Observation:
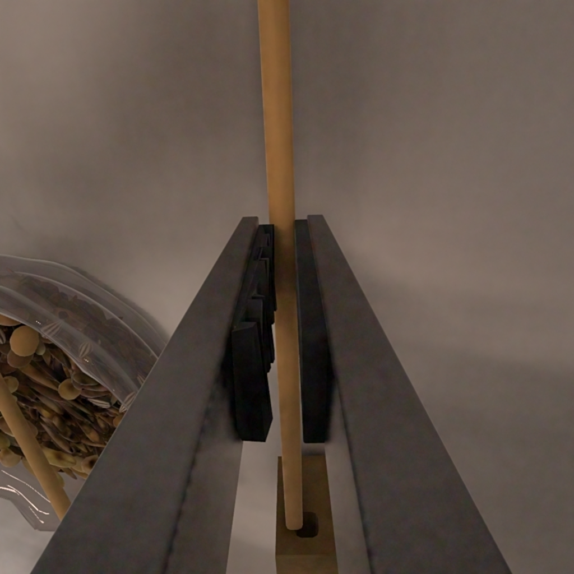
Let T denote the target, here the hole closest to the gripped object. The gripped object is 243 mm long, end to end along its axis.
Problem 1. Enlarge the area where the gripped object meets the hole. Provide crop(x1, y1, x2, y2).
crop(240, 450, 340, 550)
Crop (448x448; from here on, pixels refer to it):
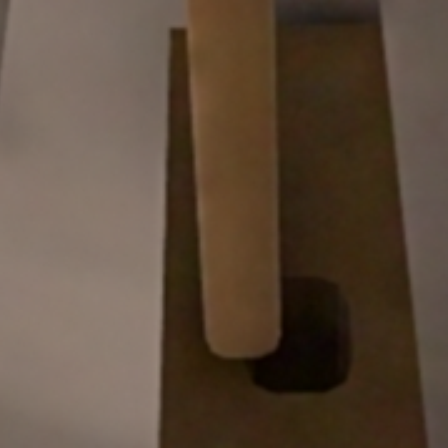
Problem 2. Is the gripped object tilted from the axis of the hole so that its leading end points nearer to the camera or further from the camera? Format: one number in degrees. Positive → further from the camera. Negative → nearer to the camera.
1
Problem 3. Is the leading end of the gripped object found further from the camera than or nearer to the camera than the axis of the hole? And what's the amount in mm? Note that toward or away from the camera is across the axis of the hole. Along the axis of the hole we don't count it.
0 mm
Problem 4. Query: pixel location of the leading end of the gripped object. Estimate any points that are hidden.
(242, 322)
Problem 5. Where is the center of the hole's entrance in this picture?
(297, 333)
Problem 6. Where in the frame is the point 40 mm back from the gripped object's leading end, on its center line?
(231, 49)
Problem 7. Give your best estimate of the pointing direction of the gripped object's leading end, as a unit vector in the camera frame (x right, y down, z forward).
[0.03, 0.88, 0.47]
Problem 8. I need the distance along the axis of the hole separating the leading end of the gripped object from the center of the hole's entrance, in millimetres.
2 mm
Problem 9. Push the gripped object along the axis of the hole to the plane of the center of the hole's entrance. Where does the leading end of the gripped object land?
(243, 335)
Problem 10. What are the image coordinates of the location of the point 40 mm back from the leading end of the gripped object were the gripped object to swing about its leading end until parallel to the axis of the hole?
(232, 43)
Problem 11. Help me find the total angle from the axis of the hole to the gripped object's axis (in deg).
1°
